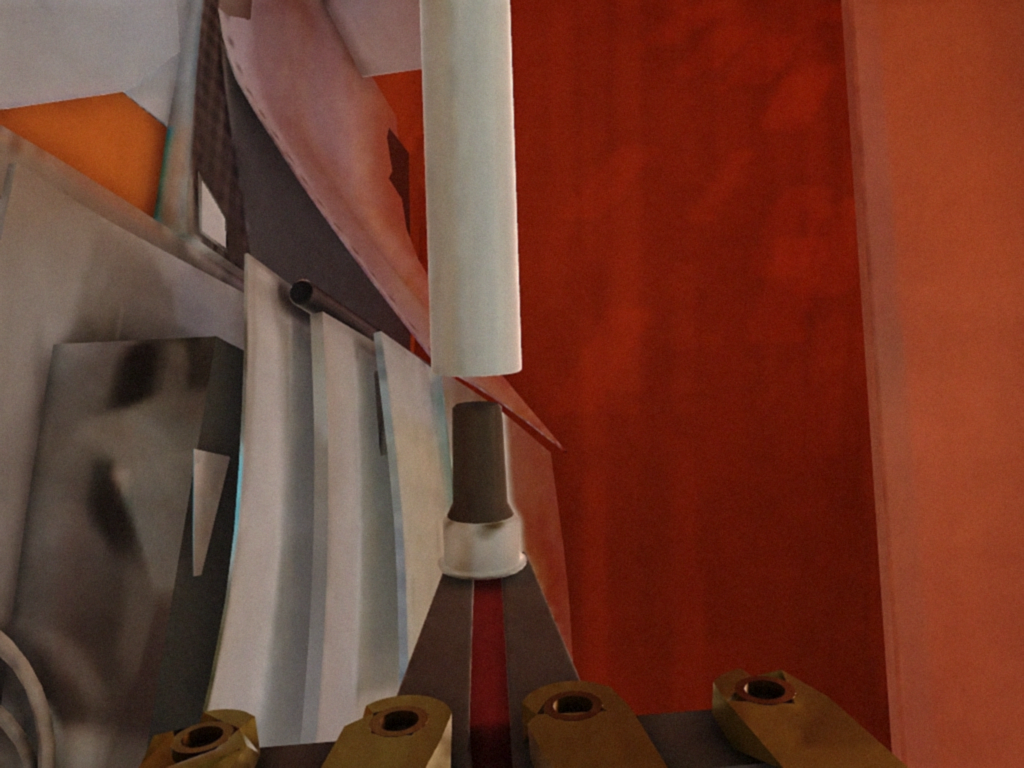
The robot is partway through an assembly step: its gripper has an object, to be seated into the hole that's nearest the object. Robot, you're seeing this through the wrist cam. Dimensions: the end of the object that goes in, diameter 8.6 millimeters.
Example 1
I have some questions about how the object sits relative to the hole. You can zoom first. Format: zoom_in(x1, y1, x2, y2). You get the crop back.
zoom_in(370, 310, 650, 590)
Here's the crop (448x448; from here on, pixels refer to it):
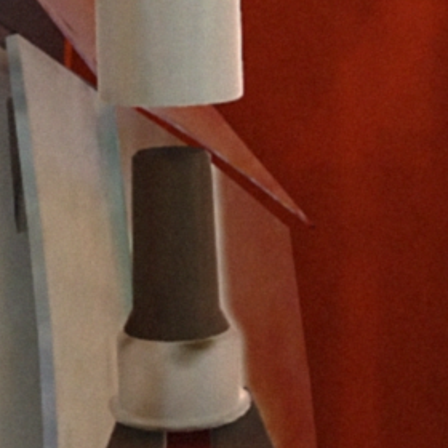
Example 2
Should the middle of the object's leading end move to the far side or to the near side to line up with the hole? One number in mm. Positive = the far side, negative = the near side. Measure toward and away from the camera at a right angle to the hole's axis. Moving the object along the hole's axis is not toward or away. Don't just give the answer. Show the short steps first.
Leading end at (170, 150), hole at (170, 97)
Gap along the axis ≈ 5.3 mm
Pushed straight in, it lands at (168, 99)
Its miss has a component of 1.8 px to the near side
Scale that way ≈ 1.01 px/mm
Offset = 1.8 / 1.01 = 1.8 mm
So: 1.8
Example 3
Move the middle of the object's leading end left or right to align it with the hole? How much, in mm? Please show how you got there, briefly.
Leading end at (170, 150), hole at (170, 97)
Gap along the axis ≈ 5.3 mm
Pushed straight in, it lands at (168, 99)
Its miss has a component of 2.0 px left
Scale that way ≈ 9.67 px/mm
Offset = 2.0 / 9.67 = 0.2 mm
So: Right, 0.2 mm
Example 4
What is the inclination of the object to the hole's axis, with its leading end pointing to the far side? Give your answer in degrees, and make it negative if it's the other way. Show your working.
Leading end at (170, 150)
20 mm back along its center line: (177, 339)
If it were straight, that would be at (178, 338)
The difference has a component of 0.2 px to the near side
At about 2.66 px/mm, that's 0.2 / 2.66 = 0.1 mm
Its back end leans asin(0.1 / 20) = 0° that way
So: 0
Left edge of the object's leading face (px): (130, 152)
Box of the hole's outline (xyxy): [108, 91, 233, 105]
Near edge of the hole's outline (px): (171, 104)
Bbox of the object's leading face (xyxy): [130, 145, 211, 156]
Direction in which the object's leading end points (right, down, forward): [-0.03, -0.99, -0.12]
